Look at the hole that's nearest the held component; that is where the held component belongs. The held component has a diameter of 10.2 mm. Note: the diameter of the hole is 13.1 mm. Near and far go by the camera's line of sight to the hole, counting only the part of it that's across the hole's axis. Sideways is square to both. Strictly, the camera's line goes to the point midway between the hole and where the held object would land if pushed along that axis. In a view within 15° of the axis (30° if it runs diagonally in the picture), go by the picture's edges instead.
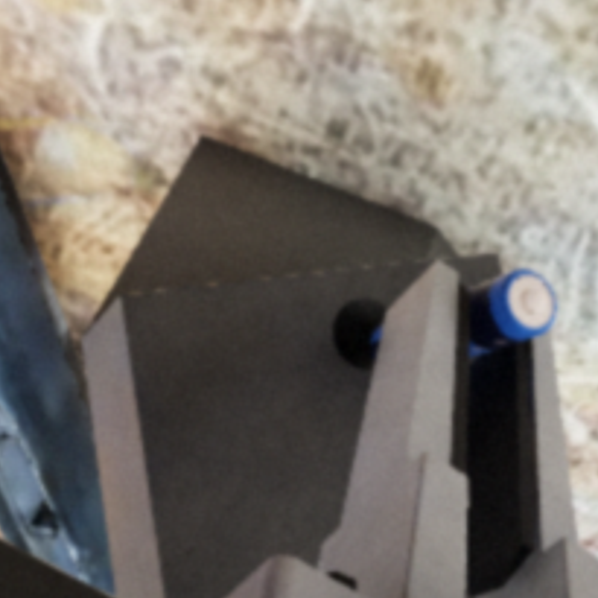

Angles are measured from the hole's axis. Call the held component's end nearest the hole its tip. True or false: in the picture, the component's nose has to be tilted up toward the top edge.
False

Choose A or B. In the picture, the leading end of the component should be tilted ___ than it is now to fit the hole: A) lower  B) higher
A

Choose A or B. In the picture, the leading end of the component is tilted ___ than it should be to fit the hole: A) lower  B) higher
B

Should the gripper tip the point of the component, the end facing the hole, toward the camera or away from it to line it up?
Away from it

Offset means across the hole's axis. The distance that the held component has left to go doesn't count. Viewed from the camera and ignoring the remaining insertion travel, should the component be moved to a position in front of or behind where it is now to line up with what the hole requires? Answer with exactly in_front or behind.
in_front

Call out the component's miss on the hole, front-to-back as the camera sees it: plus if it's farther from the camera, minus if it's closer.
+1 mm

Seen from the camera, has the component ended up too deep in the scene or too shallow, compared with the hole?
Too deep

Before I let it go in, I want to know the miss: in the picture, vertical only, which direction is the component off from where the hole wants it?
Down
